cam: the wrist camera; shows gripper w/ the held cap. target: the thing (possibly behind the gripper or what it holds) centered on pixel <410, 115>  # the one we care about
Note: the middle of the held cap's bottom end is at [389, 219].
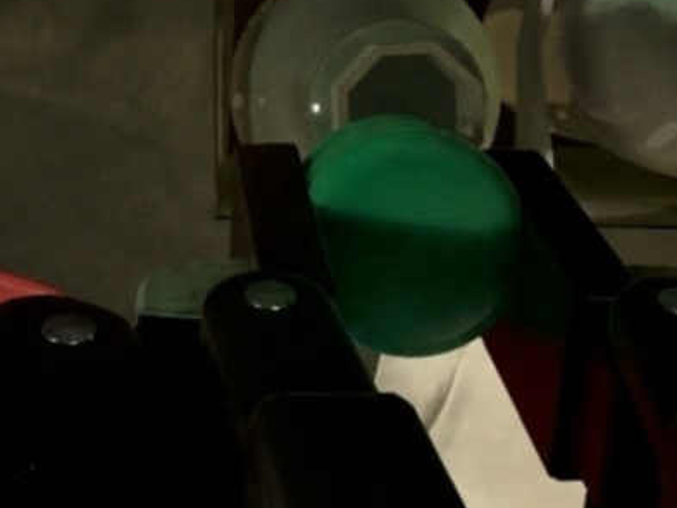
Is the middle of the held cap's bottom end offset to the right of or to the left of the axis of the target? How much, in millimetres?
4.6 mm left

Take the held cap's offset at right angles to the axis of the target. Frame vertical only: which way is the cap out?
Toward the bottom

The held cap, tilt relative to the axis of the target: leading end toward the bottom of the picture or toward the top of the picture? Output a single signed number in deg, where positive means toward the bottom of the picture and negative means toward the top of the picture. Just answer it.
-3

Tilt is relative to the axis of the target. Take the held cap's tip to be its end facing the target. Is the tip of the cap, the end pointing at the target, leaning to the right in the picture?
No

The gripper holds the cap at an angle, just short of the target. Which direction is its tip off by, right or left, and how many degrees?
Left, 4 degrees
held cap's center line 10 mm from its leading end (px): [405, 235]
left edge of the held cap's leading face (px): [283, 219]
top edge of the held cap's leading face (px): [390, 113]
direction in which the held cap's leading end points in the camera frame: [-0.01, -0.06, 1.00]
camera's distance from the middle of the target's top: 18.4 cm
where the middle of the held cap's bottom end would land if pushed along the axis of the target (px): [374, 201]
